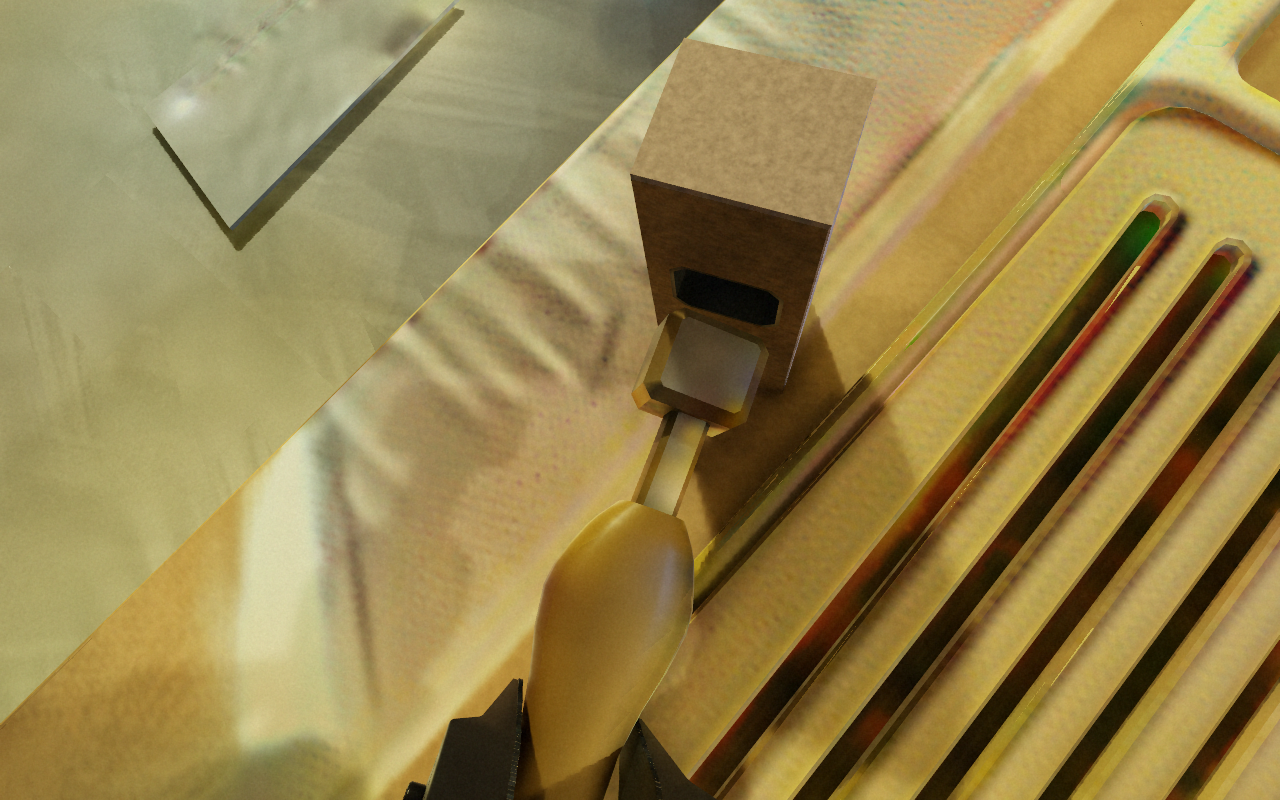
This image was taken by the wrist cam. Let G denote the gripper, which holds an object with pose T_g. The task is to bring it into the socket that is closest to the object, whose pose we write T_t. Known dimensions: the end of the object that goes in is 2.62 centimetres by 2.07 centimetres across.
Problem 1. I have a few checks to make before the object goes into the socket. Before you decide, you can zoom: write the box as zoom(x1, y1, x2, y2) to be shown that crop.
zoom(390, 50, 960, 620)
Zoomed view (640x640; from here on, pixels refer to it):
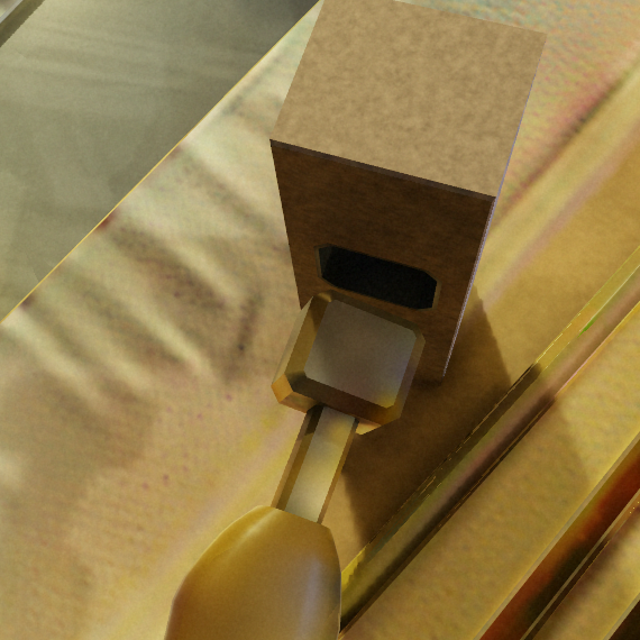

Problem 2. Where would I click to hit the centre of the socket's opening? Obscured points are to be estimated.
(376, 279)

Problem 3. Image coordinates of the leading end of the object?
(364, 315)

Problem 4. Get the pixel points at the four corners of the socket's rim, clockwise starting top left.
(317, 241), (438, 275), (430, 313), (322, 282)

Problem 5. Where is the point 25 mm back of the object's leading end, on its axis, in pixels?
(329, 421)

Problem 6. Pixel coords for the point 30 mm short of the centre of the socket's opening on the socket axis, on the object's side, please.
(334, 400)

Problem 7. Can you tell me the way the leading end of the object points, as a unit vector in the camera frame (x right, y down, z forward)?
[0.32, -0.92, 0.23]

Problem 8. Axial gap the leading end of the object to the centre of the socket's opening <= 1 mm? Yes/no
No

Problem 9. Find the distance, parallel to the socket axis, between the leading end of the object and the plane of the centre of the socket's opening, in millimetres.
11 mm

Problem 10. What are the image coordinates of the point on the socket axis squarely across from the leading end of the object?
(361, 322)

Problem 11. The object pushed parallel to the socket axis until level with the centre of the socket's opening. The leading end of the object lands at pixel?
(379, 270)

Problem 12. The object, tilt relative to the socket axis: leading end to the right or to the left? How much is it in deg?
1° left

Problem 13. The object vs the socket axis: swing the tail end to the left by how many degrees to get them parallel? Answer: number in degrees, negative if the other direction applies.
1

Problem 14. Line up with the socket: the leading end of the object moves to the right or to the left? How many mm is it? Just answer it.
0 mm

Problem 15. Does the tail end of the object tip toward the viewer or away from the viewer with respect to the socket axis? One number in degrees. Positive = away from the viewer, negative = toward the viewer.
1

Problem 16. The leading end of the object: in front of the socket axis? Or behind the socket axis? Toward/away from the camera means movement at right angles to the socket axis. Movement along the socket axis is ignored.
In front

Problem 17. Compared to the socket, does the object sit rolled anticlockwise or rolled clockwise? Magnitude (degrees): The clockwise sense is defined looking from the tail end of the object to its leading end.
18° clockwise

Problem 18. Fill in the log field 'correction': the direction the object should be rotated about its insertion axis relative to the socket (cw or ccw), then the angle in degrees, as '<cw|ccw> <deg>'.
ccw 18

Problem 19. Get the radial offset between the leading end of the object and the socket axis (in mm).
5
